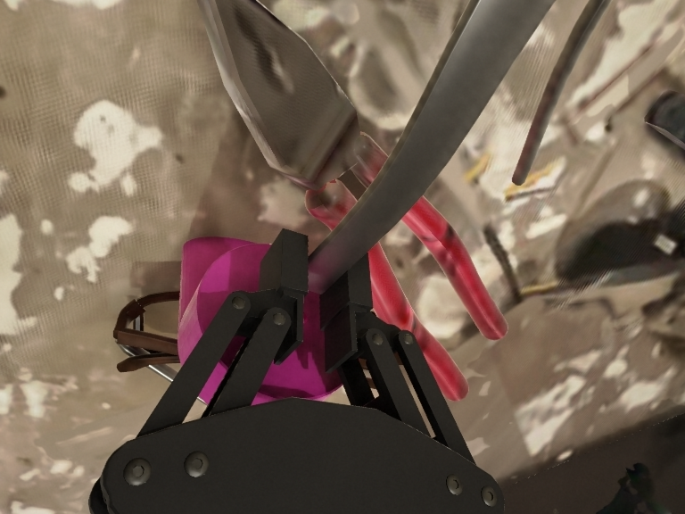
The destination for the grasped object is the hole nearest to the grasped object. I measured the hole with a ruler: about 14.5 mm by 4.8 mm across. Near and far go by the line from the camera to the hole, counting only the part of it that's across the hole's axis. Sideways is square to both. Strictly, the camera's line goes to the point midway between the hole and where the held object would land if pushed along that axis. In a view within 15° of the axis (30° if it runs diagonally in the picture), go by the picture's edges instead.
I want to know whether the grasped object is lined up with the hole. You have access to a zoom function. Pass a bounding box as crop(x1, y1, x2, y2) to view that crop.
crop(240, 180, 430, 370)
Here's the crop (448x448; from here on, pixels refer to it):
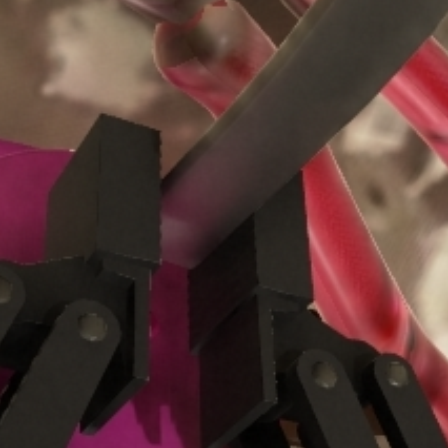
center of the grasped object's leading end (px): (156, 249)
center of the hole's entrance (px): (110, 315)
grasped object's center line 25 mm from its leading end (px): (236, 149)
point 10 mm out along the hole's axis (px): (141, 276)
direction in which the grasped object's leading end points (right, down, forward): [-0.42, 0.50, 0.76]
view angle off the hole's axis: 38.9 degrees
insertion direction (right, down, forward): [-0.47, 0.57, 0.67]
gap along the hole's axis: 12 mm
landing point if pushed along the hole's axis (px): (118, 298)

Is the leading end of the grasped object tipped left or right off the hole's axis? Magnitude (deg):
0.2 degrees right

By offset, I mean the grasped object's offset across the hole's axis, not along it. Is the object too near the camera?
No

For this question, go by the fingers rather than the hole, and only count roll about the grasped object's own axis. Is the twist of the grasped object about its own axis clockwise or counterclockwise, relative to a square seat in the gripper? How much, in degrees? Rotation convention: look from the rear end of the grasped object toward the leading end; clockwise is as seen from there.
4.4 degrees clockwise

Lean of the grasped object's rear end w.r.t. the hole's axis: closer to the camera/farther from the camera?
closer

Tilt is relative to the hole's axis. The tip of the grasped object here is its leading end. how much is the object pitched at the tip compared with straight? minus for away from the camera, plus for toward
-7.5°
